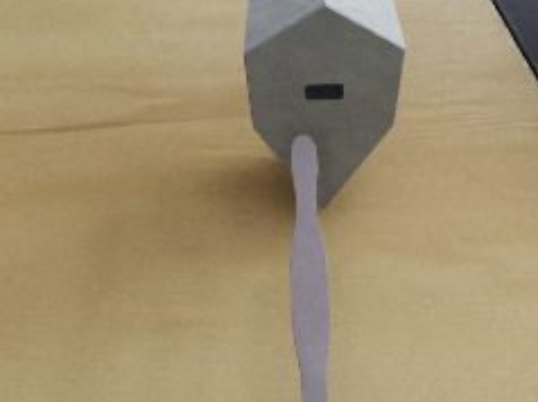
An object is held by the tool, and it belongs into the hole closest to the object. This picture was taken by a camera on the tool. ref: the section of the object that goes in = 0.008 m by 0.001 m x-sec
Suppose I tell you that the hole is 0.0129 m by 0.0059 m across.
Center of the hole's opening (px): x=324, y=92
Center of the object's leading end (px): x=302, y=135
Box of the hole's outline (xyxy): [304, 83, 344, 100]
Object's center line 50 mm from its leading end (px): x=308, y=262
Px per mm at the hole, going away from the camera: 2.6
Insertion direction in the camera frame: [-0.02, -0.79, 0.61]
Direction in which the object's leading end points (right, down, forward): [-0.04, -0.80, 0.60]
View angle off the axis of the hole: 34°
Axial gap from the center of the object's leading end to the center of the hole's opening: 16.6 mm
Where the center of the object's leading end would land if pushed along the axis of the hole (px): x=301, y=103
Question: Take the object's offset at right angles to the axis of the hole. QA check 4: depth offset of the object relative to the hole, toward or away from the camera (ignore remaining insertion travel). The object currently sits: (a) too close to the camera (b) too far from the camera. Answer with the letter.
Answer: b
